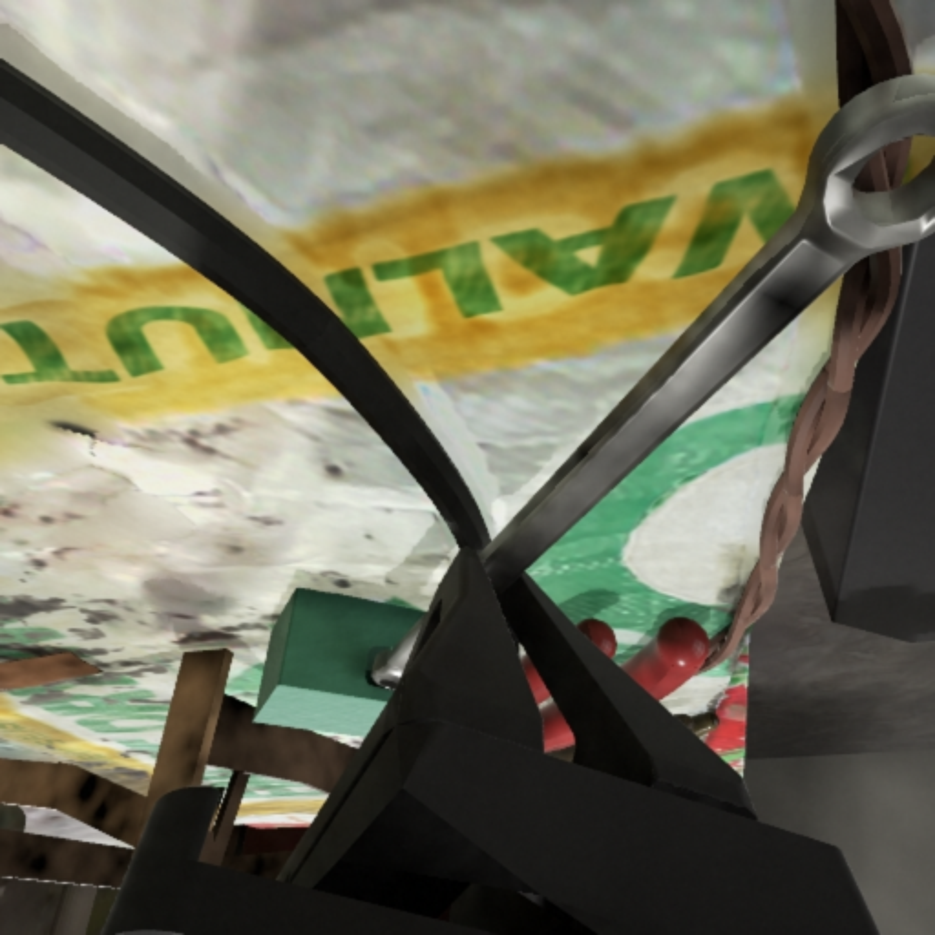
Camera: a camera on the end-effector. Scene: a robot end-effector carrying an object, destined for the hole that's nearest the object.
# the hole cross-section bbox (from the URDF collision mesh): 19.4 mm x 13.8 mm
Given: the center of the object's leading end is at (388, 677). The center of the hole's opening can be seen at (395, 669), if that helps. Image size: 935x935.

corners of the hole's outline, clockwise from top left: (369, 643), (424, 653), (422, 695), (364, 685)
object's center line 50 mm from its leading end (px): (449, 616)
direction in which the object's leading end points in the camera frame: [-0.41, 0.54, 0.73]
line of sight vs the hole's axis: 26°
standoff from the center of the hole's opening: 2.6 mm
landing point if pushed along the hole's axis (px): (385, 680)
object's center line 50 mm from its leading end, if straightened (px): (449, 619)
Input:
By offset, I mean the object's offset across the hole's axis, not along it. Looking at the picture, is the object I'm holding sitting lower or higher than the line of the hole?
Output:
lower
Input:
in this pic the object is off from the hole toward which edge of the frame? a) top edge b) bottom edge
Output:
b
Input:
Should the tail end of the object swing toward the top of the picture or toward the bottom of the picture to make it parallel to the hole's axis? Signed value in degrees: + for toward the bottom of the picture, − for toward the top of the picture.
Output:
1
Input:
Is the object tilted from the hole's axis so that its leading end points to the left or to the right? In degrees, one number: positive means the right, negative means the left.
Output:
0
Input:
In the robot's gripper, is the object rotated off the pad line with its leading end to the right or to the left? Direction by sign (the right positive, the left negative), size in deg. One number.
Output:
0
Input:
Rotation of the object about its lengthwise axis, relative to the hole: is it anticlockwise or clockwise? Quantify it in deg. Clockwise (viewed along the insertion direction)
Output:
clockwise, 10°
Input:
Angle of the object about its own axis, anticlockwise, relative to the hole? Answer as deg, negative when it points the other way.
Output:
-10
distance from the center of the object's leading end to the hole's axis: 5.0 mm
